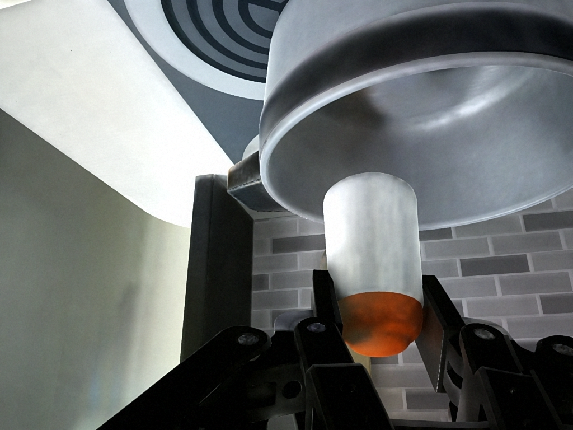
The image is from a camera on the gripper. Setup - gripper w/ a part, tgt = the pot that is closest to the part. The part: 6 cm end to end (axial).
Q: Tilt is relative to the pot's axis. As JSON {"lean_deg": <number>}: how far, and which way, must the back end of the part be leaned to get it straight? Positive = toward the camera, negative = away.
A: {"lean_deg": -12}

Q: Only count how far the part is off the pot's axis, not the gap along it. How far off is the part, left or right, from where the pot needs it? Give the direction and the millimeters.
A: 22.5 mm left

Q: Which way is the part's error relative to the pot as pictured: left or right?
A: Left

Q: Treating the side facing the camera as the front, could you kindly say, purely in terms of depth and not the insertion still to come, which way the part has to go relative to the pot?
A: Toward the front

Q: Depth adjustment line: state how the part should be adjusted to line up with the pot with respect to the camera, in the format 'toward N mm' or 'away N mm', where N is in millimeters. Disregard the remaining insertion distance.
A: toward 4.0 mm

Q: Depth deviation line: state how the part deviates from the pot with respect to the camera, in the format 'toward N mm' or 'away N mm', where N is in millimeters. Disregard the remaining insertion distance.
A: away 4.0 mm
